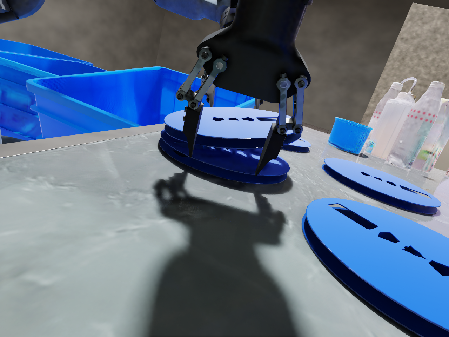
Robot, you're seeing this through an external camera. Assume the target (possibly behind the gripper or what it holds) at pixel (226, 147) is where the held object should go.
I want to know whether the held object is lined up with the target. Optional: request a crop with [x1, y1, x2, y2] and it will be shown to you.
[90, 10, 320, 240]
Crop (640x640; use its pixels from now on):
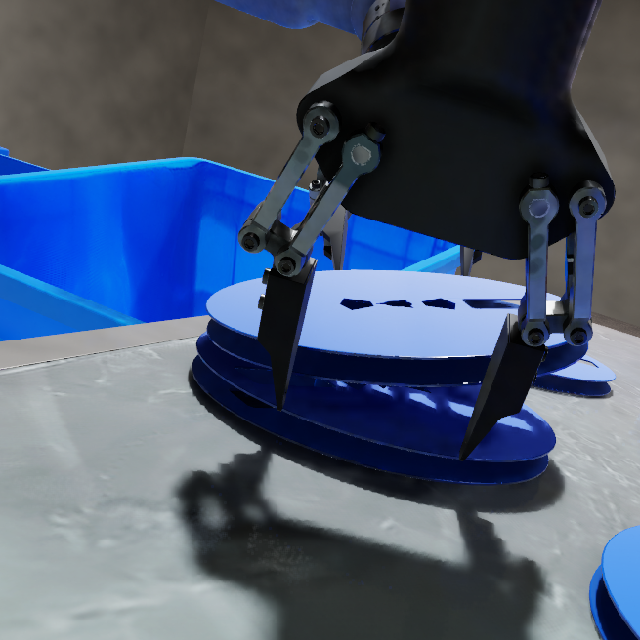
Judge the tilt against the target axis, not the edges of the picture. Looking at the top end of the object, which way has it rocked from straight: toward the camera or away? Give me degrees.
Toward the camera, 4°
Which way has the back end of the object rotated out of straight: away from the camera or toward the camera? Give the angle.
Toward the camera, 4°
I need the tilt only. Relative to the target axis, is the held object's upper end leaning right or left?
Left
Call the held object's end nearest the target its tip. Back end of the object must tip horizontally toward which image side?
Right
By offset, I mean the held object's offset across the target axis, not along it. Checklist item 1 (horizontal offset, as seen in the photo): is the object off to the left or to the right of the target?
Right
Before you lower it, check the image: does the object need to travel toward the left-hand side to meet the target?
Yes
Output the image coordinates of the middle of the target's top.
[379, 382]
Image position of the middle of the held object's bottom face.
[396, 328]
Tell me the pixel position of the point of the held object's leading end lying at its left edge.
[214, 317]
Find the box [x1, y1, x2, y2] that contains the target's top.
[196, 323, 555, 460]
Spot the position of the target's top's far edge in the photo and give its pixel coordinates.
[390, 347]
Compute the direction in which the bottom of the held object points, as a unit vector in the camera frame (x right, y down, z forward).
[-0.04, 0.92, 0.38]
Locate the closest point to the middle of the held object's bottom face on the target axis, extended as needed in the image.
[395, 327]
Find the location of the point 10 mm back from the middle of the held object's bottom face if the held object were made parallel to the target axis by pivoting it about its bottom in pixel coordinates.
[402, 307]
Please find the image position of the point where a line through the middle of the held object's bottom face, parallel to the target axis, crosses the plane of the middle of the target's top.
[381, 382]
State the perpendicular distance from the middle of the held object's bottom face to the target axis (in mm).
0.9 mm
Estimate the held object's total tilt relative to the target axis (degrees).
14°
